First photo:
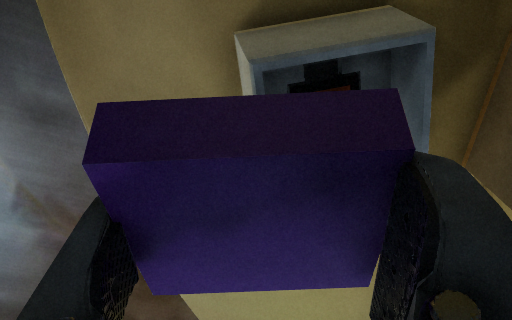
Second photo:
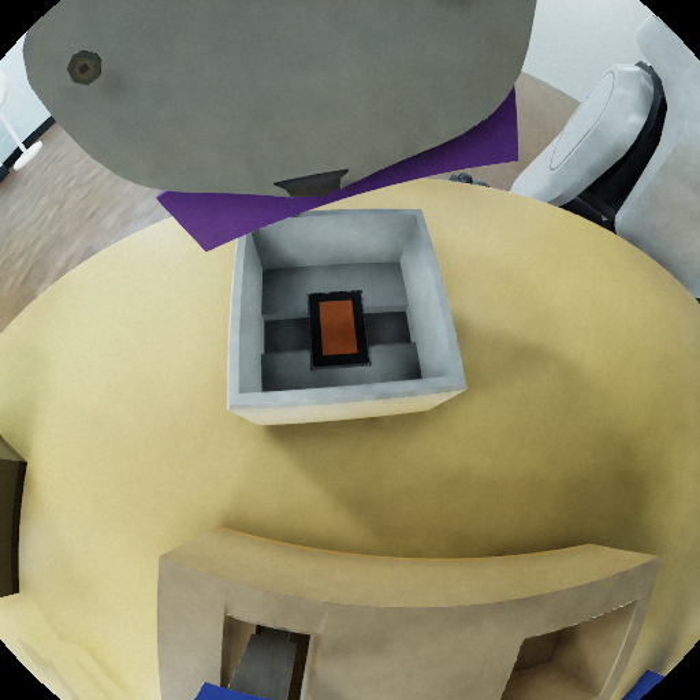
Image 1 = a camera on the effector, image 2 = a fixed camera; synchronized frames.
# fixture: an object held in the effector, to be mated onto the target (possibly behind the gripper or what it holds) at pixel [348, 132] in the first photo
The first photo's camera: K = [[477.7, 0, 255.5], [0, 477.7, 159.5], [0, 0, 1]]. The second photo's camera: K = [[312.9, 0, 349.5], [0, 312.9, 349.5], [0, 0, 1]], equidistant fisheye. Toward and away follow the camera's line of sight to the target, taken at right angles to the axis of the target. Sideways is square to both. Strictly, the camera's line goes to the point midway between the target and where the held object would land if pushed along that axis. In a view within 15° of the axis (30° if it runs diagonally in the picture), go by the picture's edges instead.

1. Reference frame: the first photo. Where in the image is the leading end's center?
(253, 182)
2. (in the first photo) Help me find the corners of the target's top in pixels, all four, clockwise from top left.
(249, 62), (438, 28), (428, 188), (271, 221)
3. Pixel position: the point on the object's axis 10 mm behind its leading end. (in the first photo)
(254, 213)
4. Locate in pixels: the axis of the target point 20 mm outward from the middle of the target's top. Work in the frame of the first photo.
(371, 162)
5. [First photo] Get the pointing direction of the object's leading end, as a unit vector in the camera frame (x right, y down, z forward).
[-0.02, -0.79, 0.62]
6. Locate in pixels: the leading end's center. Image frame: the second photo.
(343, 134)
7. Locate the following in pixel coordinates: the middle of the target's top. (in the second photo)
(339, 287)
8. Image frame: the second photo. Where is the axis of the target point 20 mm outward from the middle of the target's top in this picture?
(342, 236)
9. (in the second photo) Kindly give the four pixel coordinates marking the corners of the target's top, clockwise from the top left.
(238, 215), (423, 207), (469, 387), (225, 408)
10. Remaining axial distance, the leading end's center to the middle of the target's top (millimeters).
22.7 mm
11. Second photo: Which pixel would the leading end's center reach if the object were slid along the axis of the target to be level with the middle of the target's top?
(340, 194)
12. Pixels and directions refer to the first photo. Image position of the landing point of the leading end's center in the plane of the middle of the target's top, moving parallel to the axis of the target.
(242, 144)
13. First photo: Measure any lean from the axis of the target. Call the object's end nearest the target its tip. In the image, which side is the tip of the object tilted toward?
Right
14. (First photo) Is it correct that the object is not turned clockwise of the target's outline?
No
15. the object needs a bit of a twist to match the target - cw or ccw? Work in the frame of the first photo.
ccw
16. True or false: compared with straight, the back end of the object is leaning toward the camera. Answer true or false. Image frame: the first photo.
false
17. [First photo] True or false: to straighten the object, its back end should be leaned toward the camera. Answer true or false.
true
